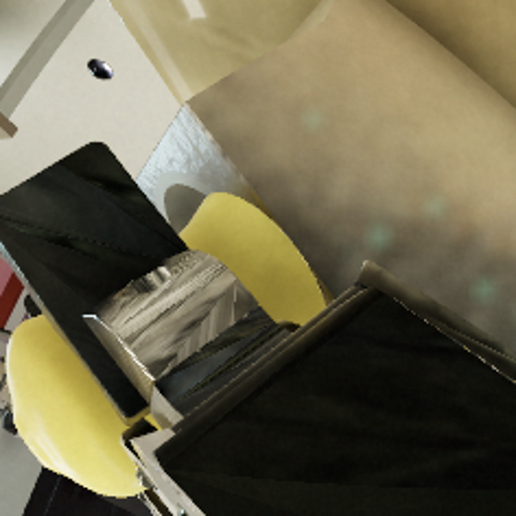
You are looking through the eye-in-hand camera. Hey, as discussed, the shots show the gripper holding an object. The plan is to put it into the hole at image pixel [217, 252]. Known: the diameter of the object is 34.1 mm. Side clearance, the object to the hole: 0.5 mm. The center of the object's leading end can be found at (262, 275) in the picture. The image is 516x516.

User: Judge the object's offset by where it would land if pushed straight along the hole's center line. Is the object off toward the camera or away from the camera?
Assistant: toward the camera
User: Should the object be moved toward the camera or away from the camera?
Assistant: away from the camera
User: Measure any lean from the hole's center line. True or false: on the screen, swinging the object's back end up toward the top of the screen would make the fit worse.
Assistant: True
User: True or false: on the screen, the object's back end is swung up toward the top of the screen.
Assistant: True
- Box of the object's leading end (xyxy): [202, 190, 331, 352]
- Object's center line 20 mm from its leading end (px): (173, 340)
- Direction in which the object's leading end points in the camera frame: [0.75, -0.55, 0.37]
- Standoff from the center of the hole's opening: 4.4 mm
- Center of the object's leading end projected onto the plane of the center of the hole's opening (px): (279, 260)
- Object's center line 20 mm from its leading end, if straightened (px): (178, 347)
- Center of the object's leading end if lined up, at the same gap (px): (202, 264)
